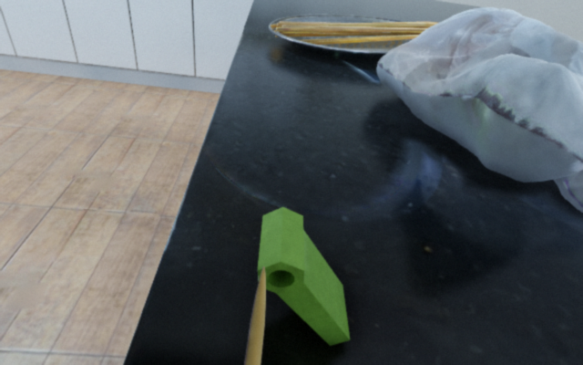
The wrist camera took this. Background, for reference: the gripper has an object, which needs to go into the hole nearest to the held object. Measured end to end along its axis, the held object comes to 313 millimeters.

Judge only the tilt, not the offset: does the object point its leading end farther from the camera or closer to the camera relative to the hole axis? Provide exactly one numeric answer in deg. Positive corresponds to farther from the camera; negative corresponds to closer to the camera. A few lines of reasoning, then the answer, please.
Leading end at (263, 267)
20 mm back along its center line: (258, 317)
If it were straight, that would be at (259, 322)
The difference has a component of 4.1 px closer to the camera
At about 1.95 px/mm, that's 4.1 / 1.95 = 2.1 mm
Its rear end leans asin(2.1 / 20) = 6° that way, so its leading end points farther from the camera
Answer: 6
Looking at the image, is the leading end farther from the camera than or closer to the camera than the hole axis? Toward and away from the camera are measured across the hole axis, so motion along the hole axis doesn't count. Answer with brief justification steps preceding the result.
Leading end at (263, 267), hole at (281, 279)
Gap along the axis ≈ 1.4 mm
Pushed straight in, it lands at (264, 263)
Its miss has a component of 14.5 px closer to the camera
Scale that way ≈ 1.87 px/mm
Offset = 14.5 / 1.87 = 7.8 mm
Answer: closer
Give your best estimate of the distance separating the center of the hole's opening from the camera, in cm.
12.7 cm
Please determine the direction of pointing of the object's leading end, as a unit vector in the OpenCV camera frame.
[0.00, -0.51, 0.86]
